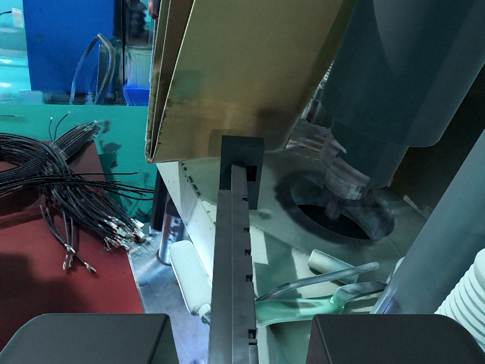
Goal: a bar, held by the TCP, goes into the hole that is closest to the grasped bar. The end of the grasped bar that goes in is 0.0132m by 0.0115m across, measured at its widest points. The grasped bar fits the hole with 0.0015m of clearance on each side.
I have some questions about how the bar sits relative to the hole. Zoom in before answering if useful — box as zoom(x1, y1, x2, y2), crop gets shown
zoom(190, 130, 290, 230)
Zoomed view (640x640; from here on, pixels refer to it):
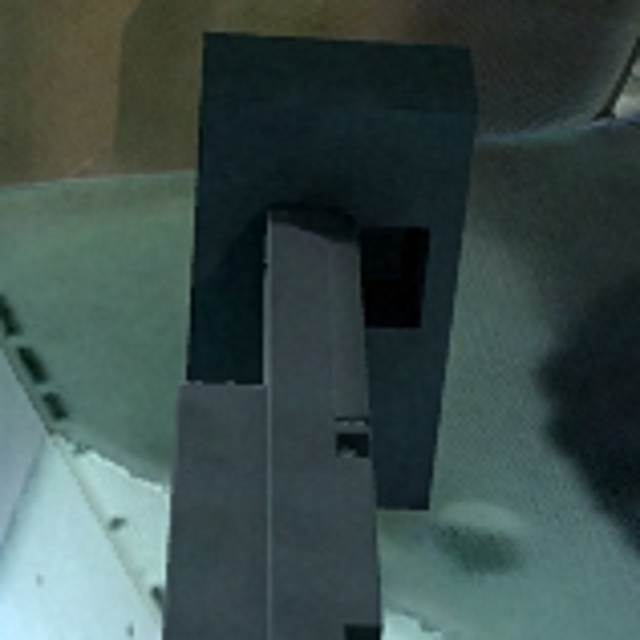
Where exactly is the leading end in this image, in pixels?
[309, 255]
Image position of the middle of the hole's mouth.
[371, 277]
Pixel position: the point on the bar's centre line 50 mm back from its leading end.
[316, 470]
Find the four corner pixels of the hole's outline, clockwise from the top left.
[322, 223], [431, 228], [419, 329], [313, 324]
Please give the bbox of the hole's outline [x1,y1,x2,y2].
[313, 223, 431, 329]
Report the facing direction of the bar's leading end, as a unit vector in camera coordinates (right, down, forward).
[-0.02, -0.52, 0.86]
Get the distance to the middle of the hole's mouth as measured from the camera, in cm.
32.6 cm
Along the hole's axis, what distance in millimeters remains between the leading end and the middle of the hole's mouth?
4.7 mm
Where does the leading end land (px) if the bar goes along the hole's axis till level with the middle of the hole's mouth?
[309, 235]
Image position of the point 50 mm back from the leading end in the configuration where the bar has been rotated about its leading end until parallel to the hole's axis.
[315, 490]
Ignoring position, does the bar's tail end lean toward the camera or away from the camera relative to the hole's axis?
Toward
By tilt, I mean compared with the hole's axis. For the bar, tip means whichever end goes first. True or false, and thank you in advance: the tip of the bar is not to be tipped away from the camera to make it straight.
True
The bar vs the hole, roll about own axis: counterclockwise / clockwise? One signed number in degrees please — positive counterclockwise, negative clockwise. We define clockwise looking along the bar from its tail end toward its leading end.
1
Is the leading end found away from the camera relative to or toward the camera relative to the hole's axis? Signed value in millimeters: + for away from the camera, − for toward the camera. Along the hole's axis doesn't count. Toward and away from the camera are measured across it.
-7.0
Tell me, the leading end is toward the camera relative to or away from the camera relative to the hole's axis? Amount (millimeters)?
Toward, 7.0 mm
